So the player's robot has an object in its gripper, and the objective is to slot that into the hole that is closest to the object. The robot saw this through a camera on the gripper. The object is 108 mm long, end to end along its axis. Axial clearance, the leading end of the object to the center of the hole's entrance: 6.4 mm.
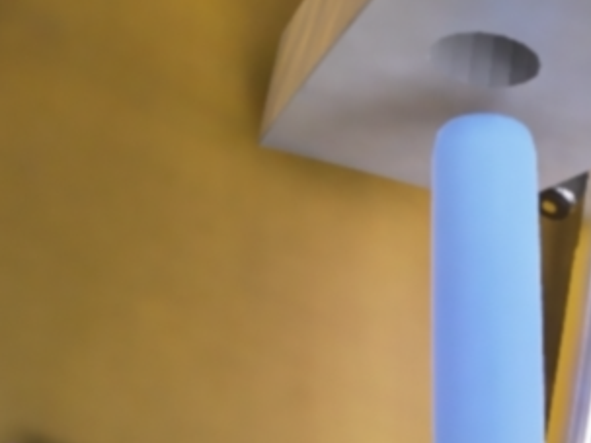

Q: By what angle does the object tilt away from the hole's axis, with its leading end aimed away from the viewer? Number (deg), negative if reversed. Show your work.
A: If it were straight, the object would be seen about 65° from end-on
It's seen about 65° from end-on
Its tail end leans 65 - 65 = 0°
Final answer: 0
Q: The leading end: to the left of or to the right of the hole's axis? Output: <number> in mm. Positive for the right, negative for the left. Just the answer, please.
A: 0.9
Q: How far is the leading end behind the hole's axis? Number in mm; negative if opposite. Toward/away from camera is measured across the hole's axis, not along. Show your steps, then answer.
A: Leading end at (483, 130), hole at (484, 61)
Gap along the axis ≈ 6.4 mm
Pushed straight in, it lands at (488, 86)
Its miss has a component of 24.6 px away from the viewer
Scale that way ≈ 3.81 px/mm
Offset = 24.6 / 3.81 = 6.5 mm
Final answer: 6.5
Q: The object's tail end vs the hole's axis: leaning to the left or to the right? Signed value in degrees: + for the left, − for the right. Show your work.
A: Leading end at (483, 130)
30 mm back along its center line: (487, 367)
If it were straight, that would be at (455, 366)
The difference has a component of 31.4 px to the right
At about 8.57 px/mm, that's 31.4 / 8.57 = 3.7 mm
Its tail end leans asin(3.7 / 30) = 7° that way, so its leading end points to the left
Final answer: -7
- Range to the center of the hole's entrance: 9.6 cm
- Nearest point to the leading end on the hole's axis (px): (478, 107)
